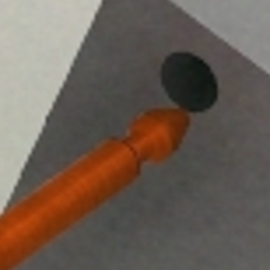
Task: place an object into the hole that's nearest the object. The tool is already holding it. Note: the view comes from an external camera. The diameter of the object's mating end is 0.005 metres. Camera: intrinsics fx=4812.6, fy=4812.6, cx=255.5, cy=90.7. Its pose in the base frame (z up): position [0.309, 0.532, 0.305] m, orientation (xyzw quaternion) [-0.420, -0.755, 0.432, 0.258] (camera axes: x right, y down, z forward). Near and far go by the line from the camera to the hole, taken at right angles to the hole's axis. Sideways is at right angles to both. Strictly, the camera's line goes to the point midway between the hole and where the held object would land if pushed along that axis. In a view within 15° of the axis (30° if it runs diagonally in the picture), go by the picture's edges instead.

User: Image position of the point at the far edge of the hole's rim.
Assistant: (169, 97)
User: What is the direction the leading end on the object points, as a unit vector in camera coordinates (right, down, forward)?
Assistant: [0.53, -0.39, 0.75]
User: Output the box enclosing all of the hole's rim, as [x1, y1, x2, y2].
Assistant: [160, 51, 217, 112]
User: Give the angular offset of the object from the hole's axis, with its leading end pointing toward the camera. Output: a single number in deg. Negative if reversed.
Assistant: 0
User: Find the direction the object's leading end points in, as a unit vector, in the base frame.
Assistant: [-1.00, 0.03, -0.02]
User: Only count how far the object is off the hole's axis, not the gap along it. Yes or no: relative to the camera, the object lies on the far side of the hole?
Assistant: Yes
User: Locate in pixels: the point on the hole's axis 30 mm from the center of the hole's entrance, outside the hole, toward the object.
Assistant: (25, 209)
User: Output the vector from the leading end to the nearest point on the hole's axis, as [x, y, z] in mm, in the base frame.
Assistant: [0.0, -0.3, 3.1]
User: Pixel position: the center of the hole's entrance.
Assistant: (189, 82)
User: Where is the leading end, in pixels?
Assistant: (182, 116)
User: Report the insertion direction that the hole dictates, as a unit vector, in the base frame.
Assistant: [-1.00, 0.00, 0.00]
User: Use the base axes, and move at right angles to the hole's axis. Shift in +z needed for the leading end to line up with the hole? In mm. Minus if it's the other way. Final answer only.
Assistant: 3.1
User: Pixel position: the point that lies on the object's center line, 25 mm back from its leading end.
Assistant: (42, 216)
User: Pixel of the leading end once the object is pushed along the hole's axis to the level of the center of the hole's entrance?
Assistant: (190, 109)
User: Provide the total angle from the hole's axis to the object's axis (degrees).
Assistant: 2 deg
